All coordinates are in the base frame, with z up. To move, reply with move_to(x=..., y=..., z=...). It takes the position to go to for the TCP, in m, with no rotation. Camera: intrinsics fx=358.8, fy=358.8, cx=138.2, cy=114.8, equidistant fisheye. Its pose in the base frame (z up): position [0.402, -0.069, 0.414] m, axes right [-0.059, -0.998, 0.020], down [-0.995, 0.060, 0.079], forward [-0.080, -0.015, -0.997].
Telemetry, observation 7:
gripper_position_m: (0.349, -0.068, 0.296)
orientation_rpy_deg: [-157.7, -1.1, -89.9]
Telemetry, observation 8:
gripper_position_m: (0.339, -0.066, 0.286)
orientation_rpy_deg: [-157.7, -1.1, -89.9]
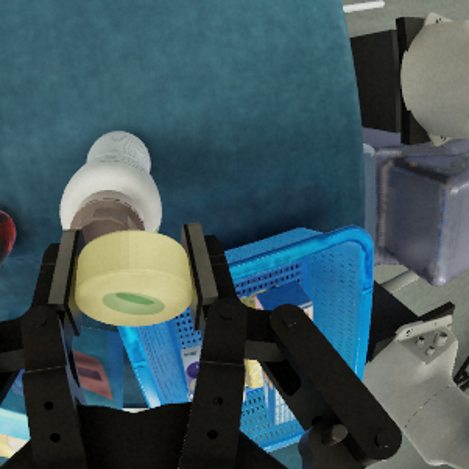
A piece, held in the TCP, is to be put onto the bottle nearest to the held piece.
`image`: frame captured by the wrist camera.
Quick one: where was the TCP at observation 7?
(0.349, -0.068, 0.296)
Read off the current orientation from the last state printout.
[-157.7, -1.1, -89.9]
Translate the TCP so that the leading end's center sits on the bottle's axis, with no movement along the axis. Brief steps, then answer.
Now at (0.339, -0.066, 0.286)
Move by (-0.016, 0.015, 0.000)
x: 0.339 - 0.016 = 0.323
y: -0.066 + 0.015 = -0.051
z: 0.286 + 0.000 = 0.286
Final answer: move_to(x=0.323, y=-0.051, z=0.286)
